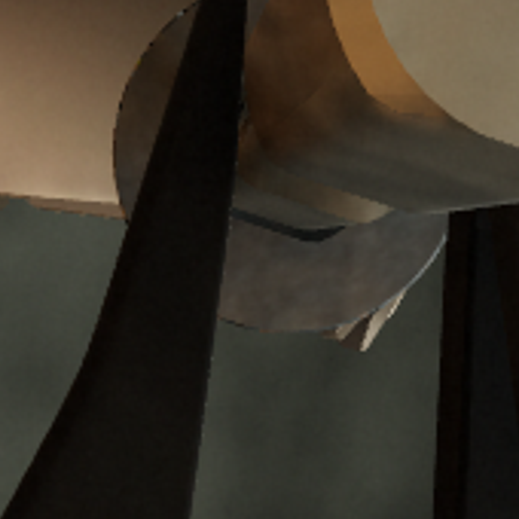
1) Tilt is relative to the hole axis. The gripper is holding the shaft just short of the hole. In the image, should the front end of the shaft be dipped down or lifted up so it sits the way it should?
up

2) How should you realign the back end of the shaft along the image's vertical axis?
Tilt it down

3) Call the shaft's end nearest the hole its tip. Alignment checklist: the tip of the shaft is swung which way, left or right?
left
